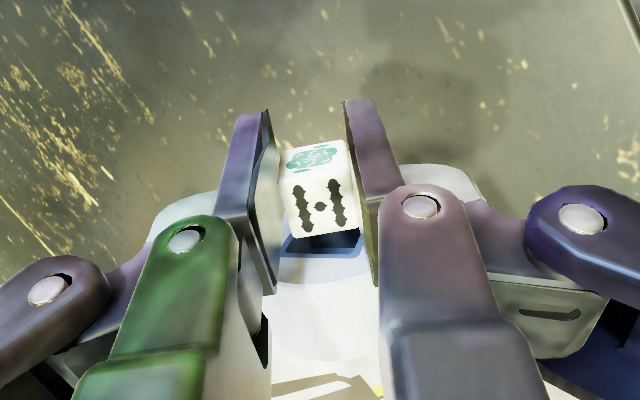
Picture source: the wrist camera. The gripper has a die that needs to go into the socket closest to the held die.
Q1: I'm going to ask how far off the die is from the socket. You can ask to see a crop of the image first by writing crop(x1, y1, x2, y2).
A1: crop(240, 100, 420, 280)
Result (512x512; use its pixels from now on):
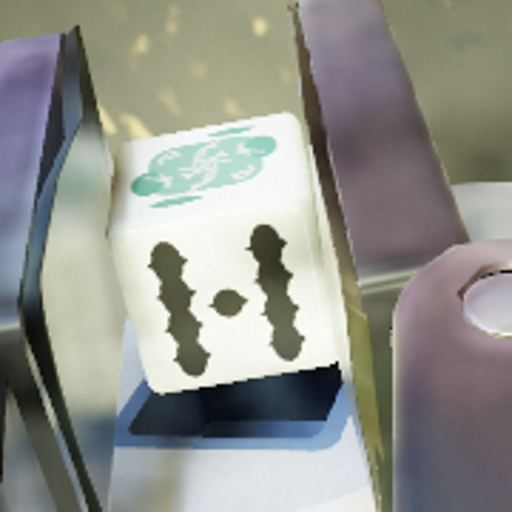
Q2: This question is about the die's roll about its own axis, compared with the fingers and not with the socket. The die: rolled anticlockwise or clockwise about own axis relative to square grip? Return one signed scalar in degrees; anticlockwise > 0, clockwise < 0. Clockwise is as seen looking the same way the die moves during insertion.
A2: 1
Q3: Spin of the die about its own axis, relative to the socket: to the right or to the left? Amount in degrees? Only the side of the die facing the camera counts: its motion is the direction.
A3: 18° right
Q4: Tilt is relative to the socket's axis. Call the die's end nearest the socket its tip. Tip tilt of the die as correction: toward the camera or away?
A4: As correction, the tip should be tilted 7° toward the camera.
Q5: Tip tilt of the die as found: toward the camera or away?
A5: As found, the tip is tilted 7° away from the camera.
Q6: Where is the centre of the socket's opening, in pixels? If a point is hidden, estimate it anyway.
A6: [248, 382]
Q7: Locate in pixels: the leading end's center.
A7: [243, 329]
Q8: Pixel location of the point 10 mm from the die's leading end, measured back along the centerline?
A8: [222, 229]
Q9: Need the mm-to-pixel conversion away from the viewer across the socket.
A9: 5.6
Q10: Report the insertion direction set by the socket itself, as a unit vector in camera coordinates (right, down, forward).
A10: [0.18, 0.89, 0.42]
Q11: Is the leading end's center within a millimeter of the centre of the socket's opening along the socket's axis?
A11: no
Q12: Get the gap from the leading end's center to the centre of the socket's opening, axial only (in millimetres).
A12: 5
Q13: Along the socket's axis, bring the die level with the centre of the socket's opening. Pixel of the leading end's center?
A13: [254, 382]
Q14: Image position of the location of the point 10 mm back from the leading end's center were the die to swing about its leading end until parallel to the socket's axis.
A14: [222, 222]
